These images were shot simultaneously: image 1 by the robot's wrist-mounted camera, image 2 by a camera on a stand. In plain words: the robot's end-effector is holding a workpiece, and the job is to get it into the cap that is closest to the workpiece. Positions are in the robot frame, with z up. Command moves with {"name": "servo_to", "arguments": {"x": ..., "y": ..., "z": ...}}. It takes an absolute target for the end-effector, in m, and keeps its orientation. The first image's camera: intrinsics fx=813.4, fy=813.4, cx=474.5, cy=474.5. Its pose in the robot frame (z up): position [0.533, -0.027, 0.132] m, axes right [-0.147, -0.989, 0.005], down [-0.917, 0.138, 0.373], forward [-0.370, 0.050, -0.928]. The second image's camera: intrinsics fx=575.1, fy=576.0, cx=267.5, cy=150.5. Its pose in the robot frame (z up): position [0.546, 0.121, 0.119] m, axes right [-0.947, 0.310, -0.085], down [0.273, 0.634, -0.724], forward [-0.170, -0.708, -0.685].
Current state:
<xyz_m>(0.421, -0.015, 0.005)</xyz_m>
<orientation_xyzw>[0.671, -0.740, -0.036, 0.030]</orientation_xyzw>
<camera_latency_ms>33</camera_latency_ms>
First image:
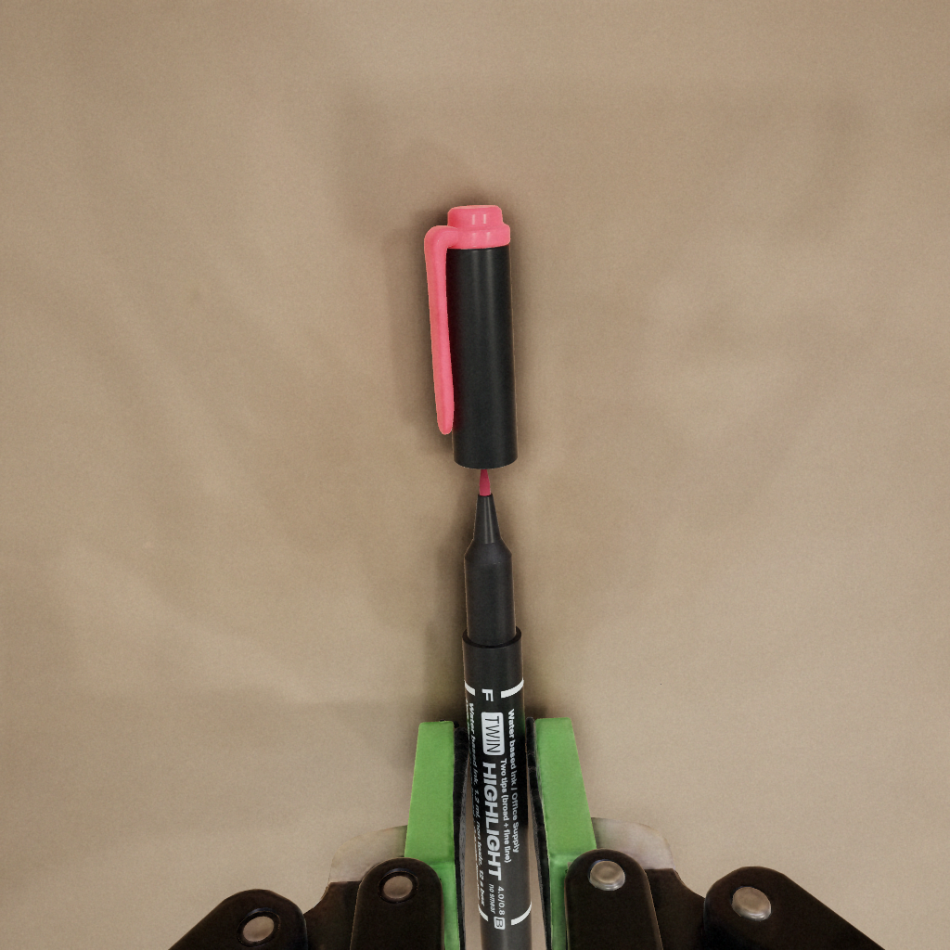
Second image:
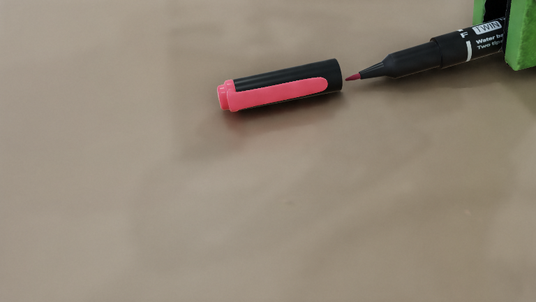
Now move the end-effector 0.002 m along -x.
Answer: {"name": "servo_to", "arguments": {"x": 0.419, "y": -0.015, "z": 0.005}}

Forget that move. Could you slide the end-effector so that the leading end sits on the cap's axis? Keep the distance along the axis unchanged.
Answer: {"name": "servo_to", "arguments": {"x": 0.421, "y": -0.015, "z": 0.008}}
